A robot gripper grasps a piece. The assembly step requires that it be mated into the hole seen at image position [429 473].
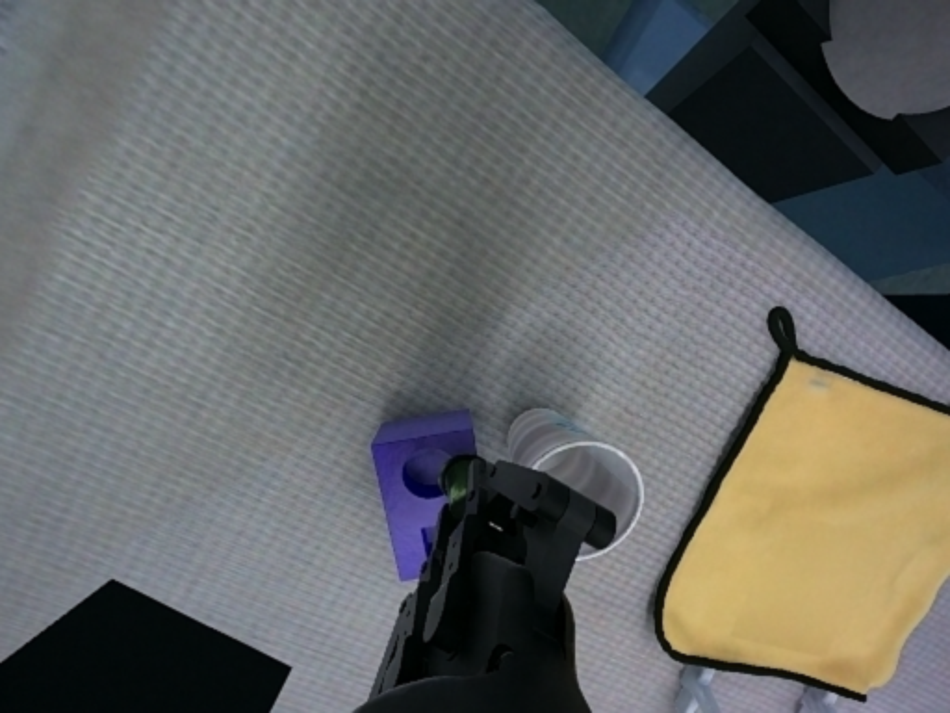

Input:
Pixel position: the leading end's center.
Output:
(465, 476)
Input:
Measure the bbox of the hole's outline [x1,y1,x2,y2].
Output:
[401, 448, 457, 498]
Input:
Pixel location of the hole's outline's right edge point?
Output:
(457, 472)
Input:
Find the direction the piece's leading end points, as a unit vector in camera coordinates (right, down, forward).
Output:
[-0.14, -0.24, 0.96]
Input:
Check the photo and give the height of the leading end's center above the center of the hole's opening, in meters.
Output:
0.0103 m
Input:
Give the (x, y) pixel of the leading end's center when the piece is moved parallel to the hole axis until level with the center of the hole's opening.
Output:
(464, 468)
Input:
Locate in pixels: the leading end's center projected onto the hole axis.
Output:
(428, 482)
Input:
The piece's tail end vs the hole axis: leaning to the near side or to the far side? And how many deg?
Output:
Far side, 3°
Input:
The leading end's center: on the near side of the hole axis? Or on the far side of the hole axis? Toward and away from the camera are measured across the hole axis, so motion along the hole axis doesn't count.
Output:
Near side
